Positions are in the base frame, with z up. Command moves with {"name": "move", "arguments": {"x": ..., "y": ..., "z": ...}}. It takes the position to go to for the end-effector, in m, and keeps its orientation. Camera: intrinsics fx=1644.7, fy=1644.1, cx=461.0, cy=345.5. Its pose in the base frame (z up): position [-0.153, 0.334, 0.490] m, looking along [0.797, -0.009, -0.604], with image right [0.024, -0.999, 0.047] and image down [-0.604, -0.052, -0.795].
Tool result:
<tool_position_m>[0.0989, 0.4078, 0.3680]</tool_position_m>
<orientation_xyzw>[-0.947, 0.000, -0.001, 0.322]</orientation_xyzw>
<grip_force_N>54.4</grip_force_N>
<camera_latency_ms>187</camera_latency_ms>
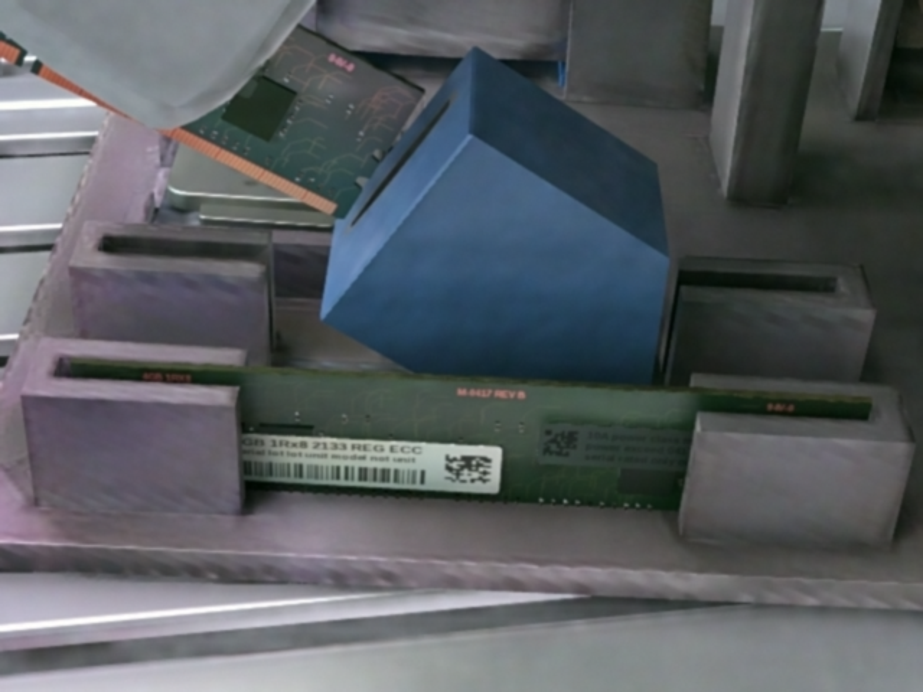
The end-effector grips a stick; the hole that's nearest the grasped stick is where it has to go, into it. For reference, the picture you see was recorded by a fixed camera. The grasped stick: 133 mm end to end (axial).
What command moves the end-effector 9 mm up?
{"name": "move", "arguments": {"x": 0.0989, "y": 0.4078, "z": 0.3770}}

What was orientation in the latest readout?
[-0.947, 0.000, -0.001, 0.322]
